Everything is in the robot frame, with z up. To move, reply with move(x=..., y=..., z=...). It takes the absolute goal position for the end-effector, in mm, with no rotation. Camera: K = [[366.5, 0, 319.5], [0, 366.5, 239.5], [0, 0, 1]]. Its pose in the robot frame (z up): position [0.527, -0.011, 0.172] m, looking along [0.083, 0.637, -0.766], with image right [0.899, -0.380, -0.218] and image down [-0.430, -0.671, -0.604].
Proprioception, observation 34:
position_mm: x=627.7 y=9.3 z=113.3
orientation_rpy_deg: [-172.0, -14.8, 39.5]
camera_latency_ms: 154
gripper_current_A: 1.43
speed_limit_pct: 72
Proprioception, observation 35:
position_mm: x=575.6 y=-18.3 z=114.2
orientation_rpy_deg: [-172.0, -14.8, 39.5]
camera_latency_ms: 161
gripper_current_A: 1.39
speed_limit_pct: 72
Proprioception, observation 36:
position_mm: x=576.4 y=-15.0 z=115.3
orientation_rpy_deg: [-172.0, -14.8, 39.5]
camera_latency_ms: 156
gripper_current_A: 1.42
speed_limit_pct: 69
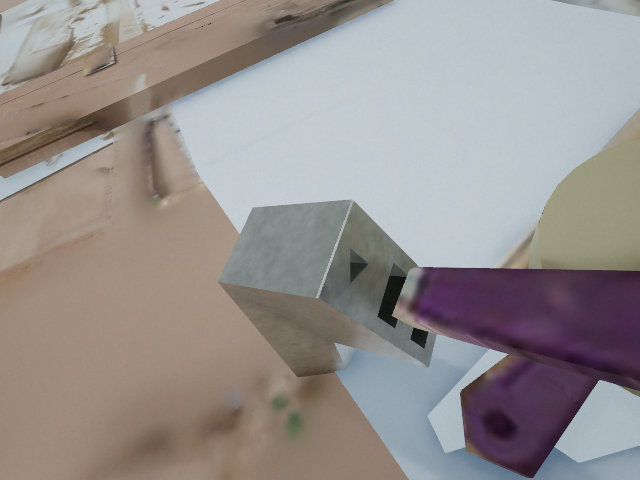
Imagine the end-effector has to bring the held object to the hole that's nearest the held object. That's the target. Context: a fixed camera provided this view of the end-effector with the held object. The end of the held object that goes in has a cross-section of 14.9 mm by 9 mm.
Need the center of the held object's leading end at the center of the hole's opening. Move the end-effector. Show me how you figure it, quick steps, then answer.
Now at x=576.4 y=-15.0 z=115.3
Move by x=-2.8 y=4.3 z=-3.5
x: 576.4 - 2.8 = 573.6
y: -15.0 + 4.3 = -10.7
z: 115.3 - 3.5 = 111.8
Answer: move(x=573.6, y=-10.7, z=111.8)
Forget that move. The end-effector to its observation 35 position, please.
move(x=575.6, y=-18.3, z=114.2)
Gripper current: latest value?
1.42 A
